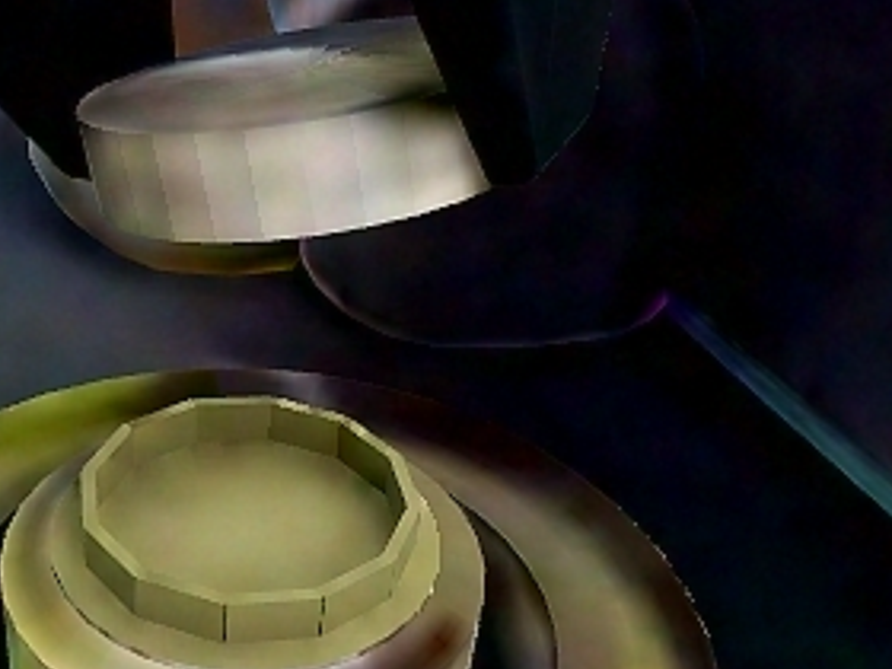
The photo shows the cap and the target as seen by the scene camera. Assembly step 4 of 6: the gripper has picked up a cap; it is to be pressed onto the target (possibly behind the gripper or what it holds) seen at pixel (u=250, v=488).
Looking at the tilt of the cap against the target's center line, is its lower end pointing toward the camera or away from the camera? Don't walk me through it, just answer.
Toward

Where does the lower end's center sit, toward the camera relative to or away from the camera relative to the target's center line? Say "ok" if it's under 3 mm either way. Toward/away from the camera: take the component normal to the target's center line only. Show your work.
Lower end at (322, 163), target at (250, 488)
Gap along the axis ≈ 32.9 mm
Pushed straight on, it lands at (299, 461)
Its miss has a component of 30.2 px away from the camera
Scale that way ≈ 5.85 px/mm
Offset = 30.2 / 5.85 = 5.2 mm
Final answer: Away

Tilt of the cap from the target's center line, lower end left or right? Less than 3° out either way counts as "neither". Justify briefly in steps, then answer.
Lower end at (322, 163)
10 mm back along its center line: (304, 48)
If it were straight, that would be at (331, 51)
The difference has a component of 27.4 px left
At about 11.83 px/mm, that's 27.4 / 11.83 = 2.3 mm
Its back end leans asin(2.3 / 10) = 13° that way, so its lower end points right
Final answer: Right
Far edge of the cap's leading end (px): (328, 110)
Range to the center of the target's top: 12.5 cm
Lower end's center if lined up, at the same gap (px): (266, 182)
